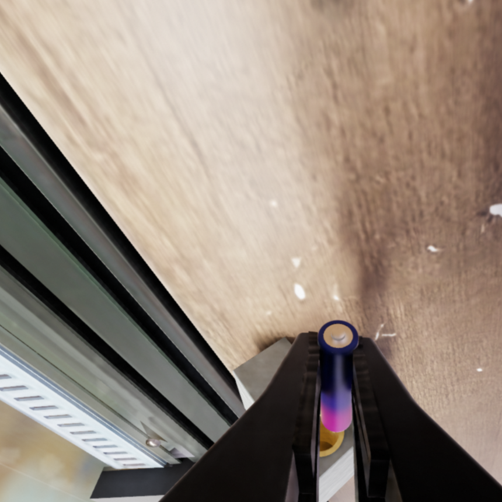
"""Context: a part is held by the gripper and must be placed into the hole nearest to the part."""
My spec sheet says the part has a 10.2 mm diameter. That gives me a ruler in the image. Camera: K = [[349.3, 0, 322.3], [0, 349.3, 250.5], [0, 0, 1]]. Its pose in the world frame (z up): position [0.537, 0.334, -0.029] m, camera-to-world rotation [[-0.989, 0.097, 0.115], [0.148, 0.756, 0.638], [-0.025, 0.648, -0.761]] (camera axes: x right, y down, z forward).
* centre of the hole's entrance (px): (320,430)
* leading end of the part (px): (336,417)
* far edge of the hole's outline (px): (320,410)
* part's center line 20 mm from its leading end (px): (337,385)
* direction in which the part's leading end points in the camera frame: [0.02, 0.77, 0.64]
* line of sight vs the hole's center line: 22.5°
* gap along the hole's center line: 11.5 mm
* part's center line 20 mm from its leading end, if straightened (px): (337,385)
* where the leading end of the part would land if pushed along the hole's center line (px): (335,432)
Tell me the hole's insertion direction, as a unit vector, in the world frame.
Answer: [0.14, 0.99, 0.00]
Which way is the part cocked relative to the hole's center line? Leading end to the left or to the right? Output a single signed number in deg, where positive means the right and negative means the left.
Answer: 0.2
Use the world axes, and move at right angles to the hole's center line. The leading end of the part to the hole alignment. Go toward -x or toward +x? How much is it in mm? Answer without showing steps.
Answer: 5.5 mm +x
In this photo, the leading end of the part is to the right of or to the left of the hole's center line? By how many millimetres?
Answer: 5.5 mm right
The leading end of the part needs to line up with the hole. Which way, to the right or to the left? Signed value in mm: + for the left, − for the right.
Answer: 5.5
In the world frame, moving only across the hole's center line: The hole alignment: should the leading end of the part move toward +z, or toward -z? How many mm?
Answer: 0.5 mm -z
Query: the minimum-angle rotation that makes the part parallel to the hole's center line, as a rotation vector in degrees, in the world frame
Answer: [-1, 0, 0]
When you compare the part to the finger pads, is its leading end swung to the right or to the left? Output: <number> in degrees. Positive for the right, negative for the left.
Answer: 0.1
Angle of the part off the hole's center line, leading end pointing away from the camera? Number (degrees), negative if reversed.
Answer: -0.6
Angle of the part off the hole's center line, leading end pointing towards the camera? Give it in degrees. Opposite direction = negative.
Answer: 0.6
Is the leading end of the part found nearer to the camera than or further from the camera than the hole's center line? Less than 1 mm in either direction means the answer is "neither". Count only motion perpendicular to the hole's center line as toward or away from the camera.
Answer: neither
